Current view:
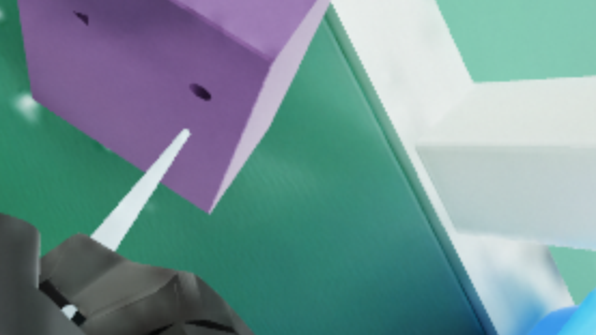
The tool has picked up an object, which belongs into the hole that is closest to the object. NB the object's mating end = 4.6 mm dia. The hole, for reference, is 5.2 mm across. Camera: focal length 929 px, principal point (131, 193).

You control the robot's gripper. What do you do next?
Tilt the object's rear end 10° to the far side, pivoting on its leading end. Move the object 2.4 mm left and 4.6 mm to the far side. Then slide it straight in.
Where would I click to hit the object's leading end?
(186, 131)
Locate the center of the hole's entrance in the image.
(200, 91)
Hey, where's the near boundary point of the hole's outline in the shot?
(203, 87)
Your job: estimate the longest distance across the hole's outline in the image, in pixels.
26
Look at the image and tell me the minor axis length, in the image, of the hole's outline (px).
11
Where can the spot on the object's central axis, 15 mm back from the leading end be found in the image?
(144, 187)
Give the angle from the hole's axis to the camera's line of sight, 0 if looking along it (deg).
66
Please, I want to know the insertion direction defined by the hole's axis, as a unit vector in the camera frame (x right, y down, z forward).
[0.56, -0.78, 0.28]
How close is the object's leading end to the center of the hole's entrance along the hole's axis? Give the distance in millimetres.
10.3 mm
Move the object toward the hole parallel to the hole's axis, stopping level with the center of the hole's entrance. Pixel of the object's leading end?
(215, 91)
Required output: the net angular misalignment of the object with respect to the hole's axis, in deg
11
